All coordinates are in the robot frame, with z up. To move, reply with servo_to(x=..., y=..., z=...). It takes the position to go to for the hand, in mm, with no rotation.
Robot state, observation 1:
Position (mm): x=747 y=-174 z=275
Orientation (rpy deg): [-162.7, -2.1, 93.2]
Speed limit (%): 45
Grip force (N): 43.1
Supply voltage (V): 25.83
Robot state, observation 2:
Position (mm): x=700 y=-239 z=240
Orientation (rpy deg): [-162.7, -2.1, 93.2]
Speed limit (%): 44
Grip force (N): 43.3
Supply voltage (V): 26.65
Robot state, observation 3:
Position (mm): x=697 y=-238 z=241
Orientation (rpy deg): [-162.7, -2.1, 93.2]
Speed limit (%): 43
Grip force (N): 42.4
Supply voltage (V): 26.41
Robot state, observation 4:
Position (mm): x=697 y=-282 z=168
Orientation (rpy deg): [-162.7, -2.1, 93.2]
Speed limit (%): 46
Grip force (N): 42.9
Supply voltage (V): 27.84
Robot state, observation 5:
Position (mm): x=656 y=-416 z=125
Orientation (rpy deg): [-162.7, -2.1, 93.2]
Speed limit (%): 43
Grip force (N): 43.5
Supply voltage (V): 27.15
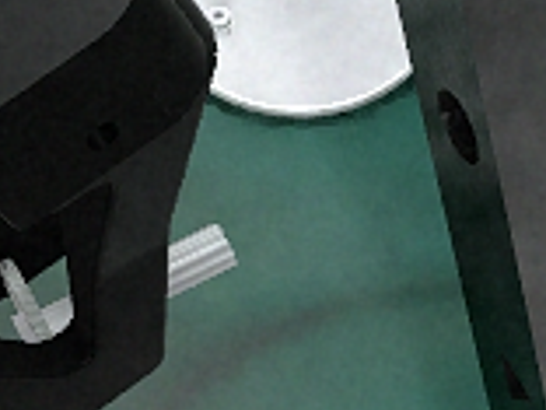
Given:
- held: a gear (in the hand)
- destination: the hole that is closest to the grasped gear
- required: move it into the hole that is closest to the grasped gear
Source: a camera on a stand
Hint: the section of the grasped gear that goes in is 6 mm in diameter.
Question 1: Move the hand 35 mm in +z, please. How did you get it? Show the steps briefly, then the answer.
Now at x=656 y=-416 z=125
Move by x=0 y=0 z=35
x: 656 + 0 = 656
y: -416 + 0 = -416
z: 125 + 35 = 160
Final answer: servo_to(x=656, y=-416, z=160)
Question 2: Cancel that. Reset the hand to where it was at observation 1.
servo_to(x=747, y=-174, z=275)
